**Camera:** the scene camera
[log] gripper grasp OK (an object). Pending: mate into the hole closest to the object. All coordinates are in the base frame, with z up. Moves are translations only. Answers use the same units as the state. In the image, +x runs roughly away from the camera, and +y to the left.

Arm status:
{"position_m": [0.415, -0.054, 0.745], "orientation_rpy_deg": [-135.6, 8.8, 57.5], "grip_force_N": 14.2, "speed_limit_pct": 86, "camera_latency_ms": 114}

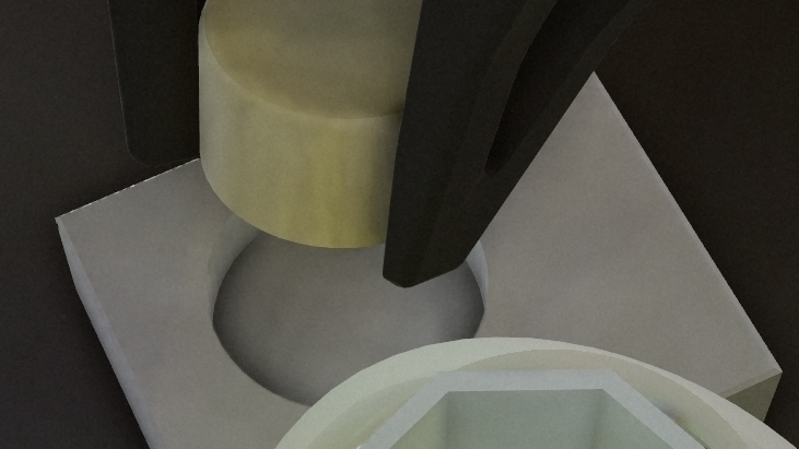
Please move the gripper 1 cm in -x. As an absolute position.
[0.405, -0.054, 0.745]
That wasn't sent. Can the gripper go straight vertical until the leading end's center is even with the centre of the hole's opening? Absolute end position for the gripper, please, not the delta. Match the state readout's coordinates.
[0.415, -0.054, 0.709]
